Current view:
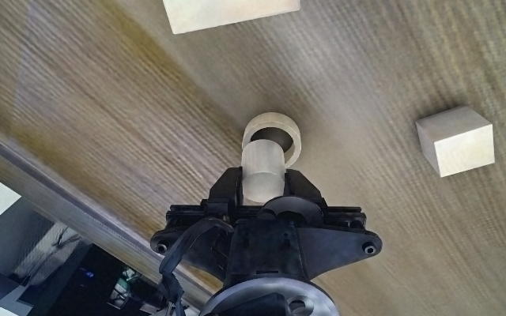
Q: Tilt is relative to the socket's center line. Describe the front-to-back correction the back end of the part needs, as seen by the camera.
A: Leaning toward the camera

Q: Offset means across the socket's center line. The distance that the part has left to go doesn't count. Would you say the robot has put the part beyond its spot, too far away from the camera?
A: Yes

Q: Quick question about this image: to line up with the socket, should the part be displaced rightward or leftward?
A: It should be displaced rightward.

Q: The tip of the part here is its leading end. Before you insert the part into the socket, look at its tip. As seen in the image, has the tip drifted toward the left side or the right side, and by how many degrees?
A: The left side, 5 degrees

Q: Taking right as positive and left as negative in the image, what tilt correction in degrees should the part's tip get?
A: 5°

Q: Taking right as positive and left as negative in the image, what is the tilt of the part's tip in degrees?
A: -5°
